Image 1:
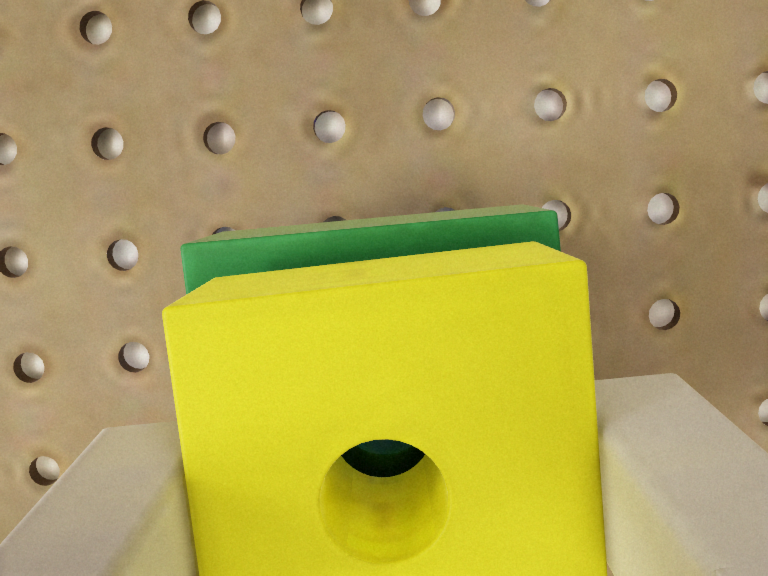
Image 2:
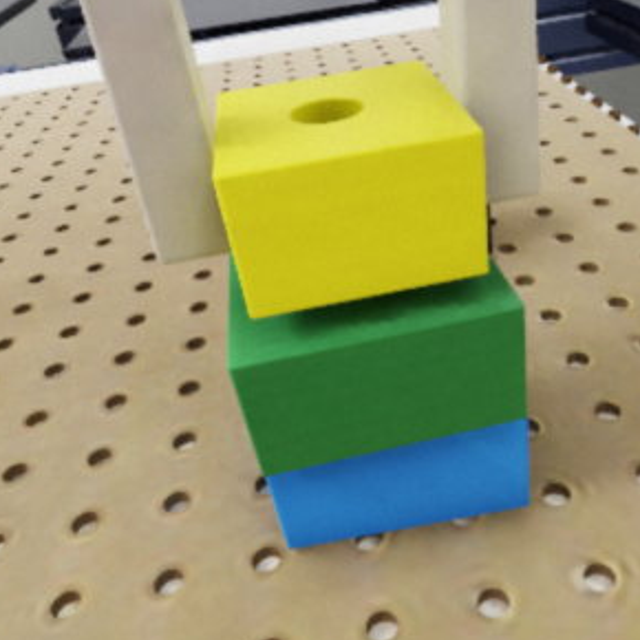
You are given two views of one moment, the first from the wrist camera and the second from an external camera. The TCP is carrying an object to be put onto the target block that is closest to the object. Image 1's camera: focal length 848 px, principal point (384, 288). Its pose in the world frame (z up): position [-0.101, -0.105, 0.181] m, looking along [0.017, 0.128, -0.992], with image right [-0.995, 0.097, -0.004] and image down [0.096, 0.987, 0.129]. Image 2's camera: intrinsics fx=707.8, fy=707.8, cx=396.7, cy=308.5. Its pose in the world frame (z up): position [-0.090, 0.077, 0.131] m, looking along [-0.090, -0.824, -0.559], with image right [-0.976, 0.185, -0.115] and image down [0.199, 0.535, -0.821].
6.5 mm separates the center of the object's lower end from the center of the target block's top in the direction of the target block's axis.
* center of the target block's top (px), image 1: (390, 416)
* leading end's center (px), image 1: (392, 428)
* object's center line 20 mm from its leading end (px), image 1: (395, 472)
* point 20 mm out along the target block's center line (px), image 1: (390, 456)
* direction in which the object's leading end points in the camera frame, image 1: [-0.01, -0.13, 0.99]
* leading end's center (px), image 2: (354, 237)
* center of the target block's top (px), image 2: (357, 262)
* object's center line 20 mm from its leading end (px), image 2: (341, 155)
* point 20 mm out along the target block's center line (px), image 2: (343, 183)
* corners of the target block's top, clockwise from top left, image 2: (228, 228), (450, 186), (526, 307), (224, 369)
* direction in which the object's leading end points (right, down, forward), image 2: [0.10, 0.82, 0.56]
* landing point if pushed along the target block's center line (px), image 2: (358, 262)
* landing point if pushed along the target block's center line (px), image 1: (392, 416)
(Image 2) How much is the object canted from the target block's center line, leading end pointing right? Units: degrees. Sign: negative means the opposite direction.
-1
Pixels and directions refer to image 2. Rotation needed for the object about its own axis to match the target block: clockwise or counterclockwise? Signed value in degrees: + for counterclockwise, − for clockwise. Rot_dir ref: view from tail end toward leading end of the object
-1
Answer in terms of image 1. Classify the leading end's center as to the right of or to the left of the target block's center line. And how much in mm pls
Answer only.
0.4 mm right
